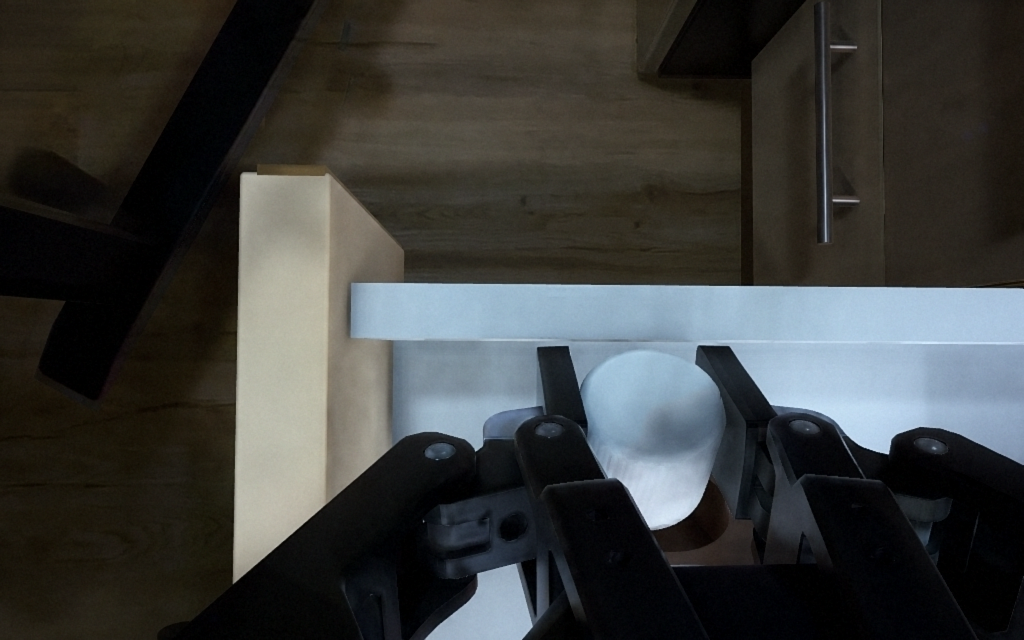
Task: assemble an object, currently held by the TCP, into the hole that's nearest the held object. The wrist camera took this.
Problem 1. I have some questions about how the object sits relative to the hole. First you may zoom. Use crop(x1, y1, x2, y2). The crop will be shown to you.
crop(470, 280, 820, 630)
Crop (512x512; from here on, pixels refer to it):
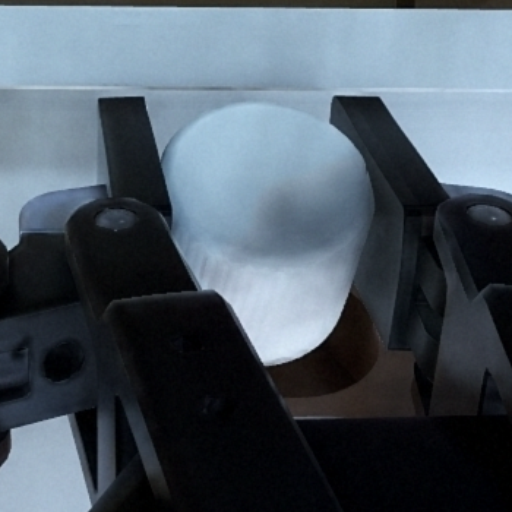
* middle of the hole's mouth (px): [274, 323]
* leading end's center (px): [242, 275]
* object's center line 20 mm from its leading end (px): [257, 189]
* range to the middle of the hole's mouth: 17.4 cm
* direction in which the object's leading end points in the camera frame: [0.00, 0.73, 0.68]
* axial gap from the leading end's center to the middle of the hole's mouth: 8.4 mm
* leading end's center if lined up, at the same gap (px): [279, 278]
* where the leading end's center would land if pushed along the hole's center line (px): [237, 320]
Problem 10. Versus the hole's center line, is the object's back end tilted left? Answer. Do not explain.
no
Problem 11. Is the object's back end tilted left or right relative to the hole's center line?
right
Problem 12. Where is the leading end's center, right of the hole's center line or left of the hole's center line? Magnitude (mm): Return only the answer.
left, 5.6 mm
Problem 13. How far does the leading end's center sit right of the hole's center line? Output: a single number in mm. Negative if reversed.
-5.6
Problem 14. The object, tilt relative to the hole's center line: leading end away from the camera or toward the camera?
away
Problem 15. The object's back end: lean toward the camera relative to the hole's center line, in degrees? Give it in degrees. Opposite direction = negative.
+18
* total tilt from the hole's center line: 18°
